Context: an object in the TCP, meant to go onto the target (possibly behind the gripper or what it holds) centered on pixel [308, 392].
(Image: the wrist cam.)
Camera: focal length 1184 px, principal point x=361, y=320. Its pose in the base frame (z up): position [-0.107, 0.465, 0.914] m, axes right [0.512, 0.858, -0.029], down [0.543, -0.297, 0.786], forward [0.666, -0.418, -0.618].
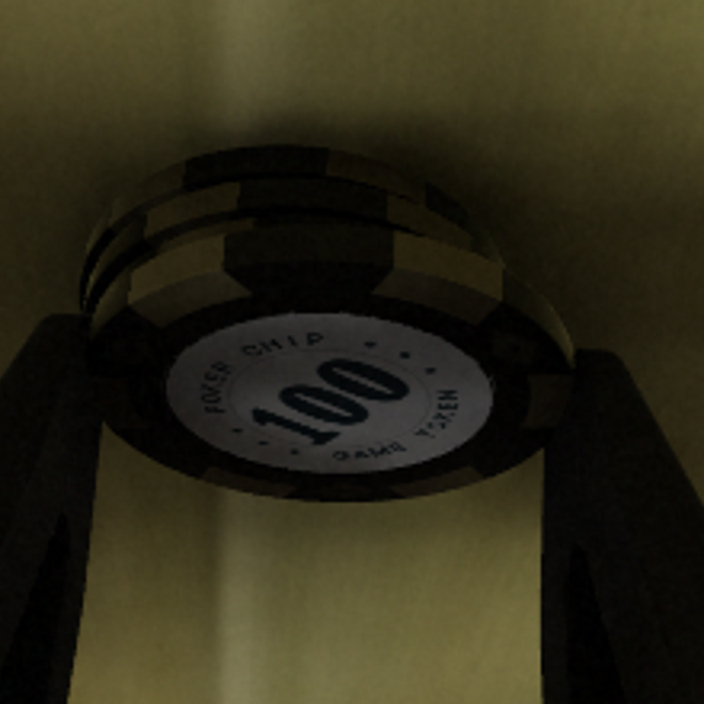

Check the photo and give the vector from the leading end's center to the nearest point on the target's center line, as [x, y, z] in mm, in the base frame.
[5.5, -6.0, 0.0]

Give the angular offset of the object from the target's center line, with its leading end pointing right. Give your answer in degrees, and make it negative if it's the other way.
-1

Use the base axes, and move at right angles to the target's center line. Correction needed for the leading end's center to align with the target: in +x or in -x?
+x

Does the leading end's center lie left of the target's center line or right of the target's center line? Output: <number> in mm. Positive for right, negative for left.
1.8

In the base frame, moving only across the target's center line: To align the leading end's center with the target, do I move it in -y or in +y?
-y

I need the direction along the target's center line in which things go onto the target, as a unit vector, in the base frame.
[0.00, 0.00, -1.00]

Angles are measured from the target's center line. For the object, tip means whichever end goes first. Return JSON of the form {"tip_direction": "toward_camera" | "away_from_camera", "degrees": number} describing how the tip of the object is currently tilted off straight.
{"tip_direction": "toward_camera", "degrees": 5}

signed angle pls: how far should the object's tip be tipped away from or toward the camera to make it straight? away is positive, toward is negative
+5°

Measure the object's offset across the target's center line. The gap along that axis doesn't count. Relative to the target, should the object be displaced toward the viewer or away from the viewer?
Away from the viewer

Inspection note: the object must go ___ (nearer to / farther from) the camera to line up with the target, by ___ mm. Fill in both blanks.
Farther from, 7.9 mm

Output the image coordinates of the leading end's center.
x=330, y=368

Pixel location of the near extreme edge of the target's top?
x=316, y=243

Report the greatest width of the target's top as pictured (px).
446 px

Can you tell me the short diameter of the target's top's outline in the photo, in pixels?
256 px

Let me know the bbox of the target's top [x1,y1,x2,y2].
[86, 244, 532, 502]

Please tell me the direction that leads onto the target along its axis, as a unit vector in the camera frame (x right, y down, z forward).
[0.03, -0.79, 0.62]

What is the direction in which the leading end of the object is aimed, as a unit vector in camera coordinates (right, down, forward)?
[0.02, -0.84, 0.54]

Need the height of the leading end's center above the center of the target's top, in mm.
2.9 mm

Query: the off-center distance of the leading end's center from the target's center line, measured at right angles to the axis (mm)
8.1 mm
